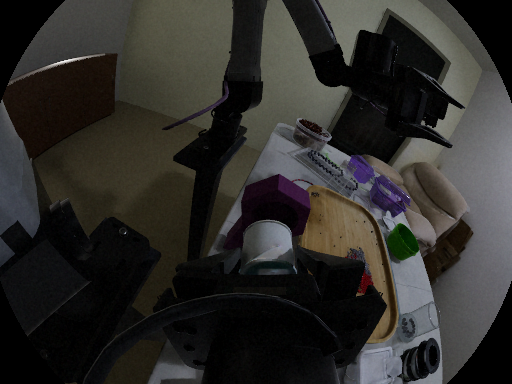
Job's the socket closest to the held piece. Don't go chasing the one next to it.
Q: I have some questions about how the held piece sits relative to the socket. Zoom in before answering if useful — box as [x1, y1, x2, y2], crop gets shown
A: [210, 170, 340, 300]
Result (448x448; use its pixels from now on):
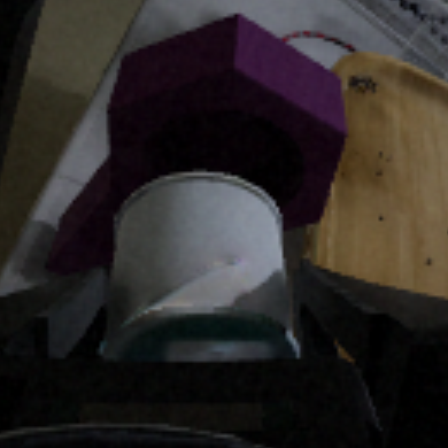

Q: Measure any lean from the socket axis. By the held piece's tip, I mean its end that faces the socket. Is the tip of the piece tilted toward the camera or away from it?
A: away

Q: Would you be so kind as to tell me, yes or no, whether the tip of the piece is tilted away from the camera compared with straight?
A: Yes

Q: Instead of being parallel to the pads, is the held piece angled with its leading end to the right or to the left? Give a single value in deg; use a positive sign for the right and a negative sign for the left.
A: 0

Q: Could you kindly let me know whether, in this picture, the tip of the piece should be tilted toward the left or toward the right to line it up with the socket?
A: The tip should be tilted toward the right.

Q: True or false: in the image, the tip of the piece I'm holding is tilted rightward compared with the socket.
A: False
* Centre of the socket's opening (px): x=221, y=172
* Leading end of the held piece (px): x=198, y=232
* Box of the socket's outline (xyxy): [138, 109, 305, 224]
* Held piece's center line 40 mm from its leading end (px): x=198, y=349
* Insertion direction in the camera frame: [0.14, -0.62, 0.77]
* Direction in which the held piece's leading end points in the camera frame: [0.04, -0.55, 0.83]
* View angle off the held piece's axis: 47°
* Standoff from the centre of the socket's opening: 23 mm
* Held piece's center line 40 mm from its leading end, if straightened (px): x=182, y=355
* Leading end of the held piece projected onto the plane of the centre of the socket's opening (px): x=204, y=175
